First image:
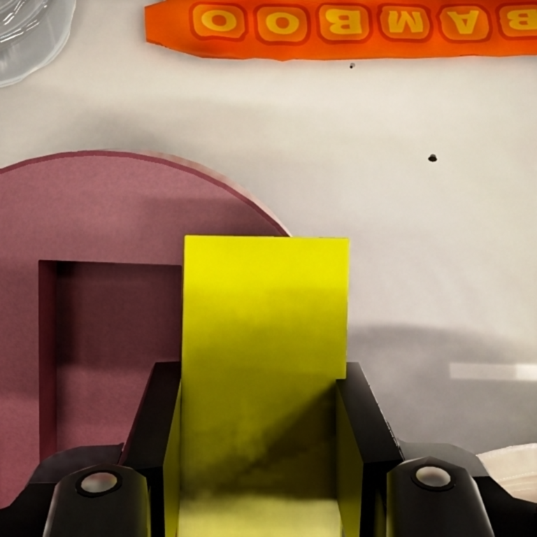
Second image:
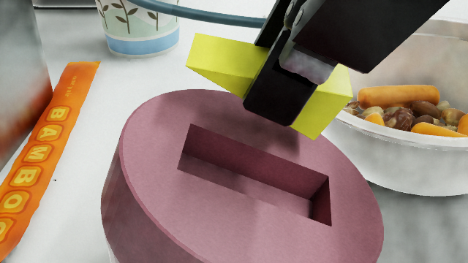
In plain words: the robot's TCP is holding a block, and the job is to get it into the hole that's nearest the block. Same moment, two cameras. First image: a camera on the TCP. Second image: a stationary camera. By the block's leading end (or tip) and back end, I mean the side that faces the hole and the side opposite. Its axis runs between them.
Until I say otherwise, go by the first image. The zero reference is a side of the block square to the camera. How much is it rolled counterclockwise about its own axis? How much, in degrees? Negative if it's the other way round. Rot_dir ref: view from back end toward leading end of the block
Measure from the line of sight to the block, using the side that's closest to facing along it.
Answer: -6
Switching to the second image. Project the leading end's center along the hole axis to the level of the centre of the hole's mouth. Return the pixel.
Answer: (238, 117)
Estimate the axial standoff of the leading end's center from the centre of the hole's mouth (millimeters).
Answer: 17 mm
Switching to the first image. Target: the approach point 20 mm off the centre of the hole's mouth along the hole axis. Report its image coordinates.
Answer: (90, 437)
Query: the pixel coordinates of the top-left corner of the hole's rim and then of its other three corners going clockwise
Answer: (37, 258), (182, 265), (173, 520), (40, 518)
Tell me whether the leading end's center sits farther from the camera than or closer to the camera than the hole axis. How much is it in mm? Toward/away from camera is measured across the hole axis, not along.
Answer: closer, 16 mm
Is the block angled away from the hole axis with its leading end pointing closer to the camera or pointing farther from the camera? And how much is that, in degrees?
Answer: closer, 11 degrees
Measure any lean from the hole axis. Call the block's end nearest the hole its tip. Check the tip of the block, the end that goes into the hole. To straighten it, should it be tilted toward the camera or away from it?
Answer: Away from it
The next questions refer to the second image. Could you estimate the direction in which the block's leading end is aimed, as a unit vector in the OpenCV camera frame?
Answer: [-0.53, 0.68, 0.51]
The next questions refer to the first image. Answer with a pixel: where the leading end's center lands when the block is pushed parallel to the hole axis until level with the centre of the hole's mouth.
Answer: (256, 351)
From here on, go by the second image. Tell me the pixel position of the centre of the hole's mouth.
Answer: (258, 172)
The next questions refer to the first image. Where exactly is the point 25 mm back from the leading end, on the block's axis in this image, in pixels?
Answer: (267, 463)
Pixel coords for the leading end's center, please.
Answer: (260, 379)
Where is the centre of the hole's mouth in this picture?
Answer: (108, 396)
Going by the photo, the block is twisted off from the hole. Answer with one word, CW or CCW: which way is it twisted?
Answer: CCW
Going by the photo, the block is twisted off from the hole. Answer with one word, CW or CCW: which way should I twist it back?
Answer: CW
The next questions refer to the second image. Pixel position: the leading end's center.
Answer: (253, 86)
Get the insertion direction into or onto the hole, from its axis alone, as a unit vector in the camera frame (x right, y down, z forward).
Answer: [-0.36, 0.76, 0.55]
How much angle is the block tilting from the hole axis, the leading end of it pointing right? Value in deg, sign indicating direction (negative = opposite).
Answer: -11
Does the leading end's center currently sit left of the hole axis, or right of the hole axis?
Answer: left
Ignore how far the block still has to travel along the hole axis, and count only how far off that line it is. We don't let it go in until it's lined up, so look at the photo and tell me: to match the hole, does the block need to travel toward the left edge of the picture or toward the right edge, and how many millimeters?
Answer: Toward the right edge, 17 mm
